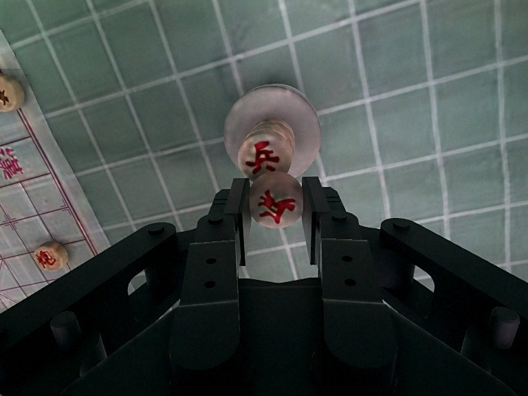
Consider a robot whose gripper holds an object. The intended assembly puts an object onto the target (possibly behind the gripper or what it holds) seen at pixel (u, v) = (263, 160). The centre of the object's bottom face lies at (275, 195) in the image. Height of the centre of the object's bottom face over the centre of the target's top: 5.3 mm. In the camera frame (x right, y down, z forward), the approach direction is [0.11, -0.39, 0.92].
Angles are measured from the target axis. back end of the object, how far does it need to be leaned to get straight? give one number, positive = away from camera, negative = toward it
-5°
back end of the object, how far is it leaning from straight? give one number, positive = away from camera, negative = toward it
+5°
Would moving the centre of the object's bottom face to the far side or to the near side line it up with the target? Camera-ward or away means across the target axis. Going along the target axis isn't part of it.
near side
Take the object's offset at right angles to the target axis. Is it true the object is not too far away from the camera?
No
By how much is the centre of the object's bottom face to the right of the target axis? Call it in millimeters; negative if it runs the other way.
+9.7
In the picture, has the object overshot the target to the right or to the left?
It has overshot to the right.
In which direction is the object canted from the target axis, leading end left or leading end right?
left
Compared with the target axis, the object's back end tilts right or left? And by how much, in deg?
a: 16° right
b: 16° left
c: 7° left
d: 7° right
d
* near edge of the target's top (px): (270, 134)
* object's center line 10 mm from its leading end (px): (276, 206)
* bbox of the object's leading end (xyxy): [248, 170, 303, 217]
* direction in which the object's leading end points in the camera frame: [0.02, -0.49, 0.87]
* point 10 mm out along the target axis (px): (261, 167)
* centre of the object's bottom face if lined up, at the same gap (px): (262, 164)
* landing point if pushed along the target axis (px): (276, 190)
